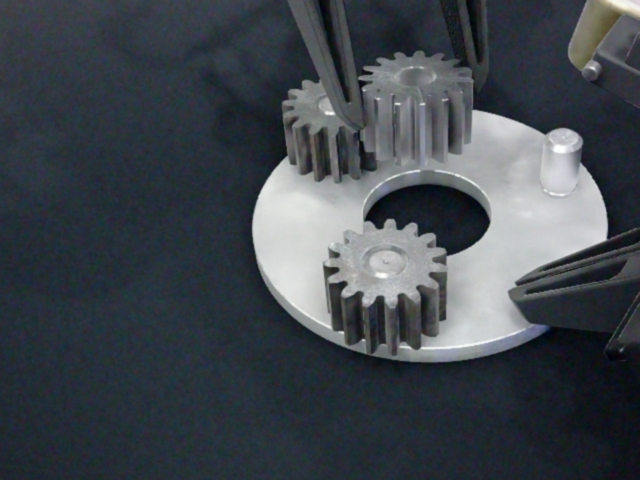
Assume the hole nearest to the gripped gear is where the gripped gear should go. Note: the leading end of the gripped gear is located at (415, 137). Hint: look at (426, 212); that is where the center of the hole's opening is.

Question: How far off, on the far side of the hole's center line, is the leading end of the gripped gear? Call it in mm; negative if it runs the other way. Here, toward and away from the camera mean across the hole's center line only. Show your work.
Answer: Lower end at (415, 137), hole at (426, 212)
Gap along the axis ≈ 26.5 mm
Pushed straight in, it lands at (416, 189)
Its miss has a component of 22.3 px farther from the camera
Scale that way ≈ 1.7 px/mm
Offset = 22.3 / 1.7 = 13.1 mm
=> +13.1

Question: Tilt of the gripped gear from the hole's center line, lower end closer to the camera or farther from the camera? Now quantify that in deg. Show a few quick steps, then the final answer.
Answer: If it were straight, the gripped gear would be seen about 51° from end-on
It's seen about 59° from end-on
Its rear end leans 59 - 51 = 8° farther from the camera, so its lower end points closer to the camera
=> 8° closer

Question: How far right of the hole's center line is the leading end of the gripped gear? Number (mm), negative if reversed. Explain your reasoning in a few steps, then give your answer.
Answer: Lower end at (415, 137), hole at (426, 212)
Gap along the axis ≈ 26.5 mm
Pushed straight in, it lands at (416, 189)
Its miss has a component of 9.9 px left
Scale that way ≈ 2.54 px/mm
Offset = 9.9 / 2.54 = 3.9 mm
=> -3.9

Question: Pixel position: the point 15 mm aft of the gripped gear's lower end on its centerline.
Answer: (415, 103)

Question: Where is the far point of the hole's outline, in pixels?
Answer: (426, 170)

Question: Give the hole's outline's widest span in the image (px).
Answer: 129

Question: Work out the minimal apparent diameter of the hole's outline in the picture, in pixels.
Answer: 87

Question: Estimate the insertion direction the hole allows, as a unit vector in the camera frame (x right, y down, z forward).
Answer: [0.08, 0.71, 0.70]

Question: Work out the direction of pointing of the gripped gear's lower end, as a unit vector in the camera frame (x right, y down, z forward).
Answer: [0.07, 0.80, 0.59]

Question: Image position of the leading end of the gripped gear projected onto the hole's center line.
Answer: (426, 159)
